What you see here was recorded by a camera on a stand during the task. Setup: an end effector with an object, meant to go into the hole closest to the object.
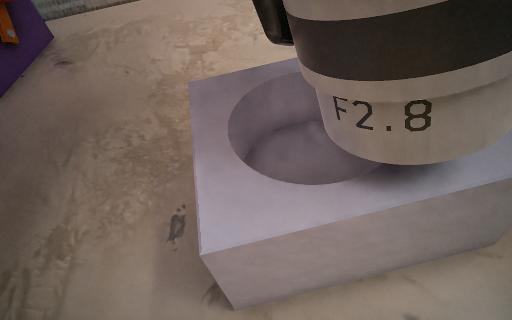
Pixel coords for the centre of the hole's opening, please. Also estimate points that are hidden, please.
(310, 117)

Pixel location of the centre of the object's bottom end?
(408, 105)

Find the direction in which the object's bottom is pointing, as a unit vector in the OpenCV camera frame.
[0.33, 0.71, 0.62]

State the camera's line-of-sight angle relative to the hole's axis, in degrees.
50

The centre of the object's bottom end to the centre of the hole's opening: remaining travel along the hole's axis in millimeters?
10.3 mm

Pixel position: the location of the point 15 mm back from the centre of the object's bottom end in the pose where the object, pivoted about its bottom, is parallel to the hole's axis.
(423, 58)

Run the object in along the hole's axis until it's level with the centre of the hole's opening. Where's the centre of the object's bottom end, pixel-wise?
(400, 131)

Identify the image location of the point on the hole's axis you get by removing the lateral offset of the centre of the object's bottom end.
(310, 92)

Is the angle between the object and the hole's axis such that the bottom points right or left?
Right

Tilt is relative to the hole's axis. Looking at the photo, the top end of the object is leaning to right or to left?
left

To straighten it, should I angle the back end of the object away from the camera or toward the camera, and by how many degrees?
Toward the camera, 2 degrees

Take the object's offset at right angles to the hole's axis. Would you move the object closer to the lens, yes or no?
No

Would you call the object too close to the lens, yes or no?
Yes

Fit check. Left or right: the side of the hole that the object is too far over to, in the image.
Right

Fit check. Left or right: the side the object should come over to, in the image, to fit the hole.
Left

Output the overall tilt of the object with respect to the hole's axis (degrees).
13
